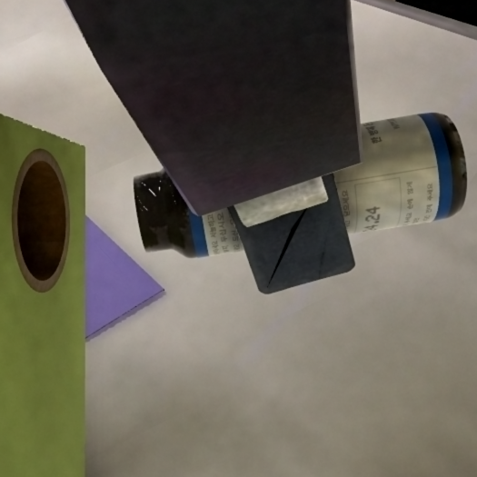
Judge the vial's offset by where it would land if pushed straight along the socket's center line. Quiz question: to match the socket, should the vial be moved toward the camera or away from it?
Toward it
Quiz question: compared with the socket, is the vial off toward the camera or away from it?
Away from it
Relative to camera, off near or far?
Far
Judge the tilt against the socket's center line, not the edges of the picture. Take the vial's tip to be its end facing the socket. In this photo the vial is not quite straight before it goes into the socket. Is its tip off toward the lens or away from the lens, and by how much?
Toward the lens, 10°
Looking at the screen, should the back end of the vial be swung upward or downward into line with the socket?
downward
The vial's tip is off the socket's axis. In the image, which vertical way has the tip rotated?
Down
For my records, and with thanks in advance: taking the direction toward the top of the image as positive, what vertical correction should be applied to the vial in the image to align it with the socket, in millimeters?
-1.3 mm
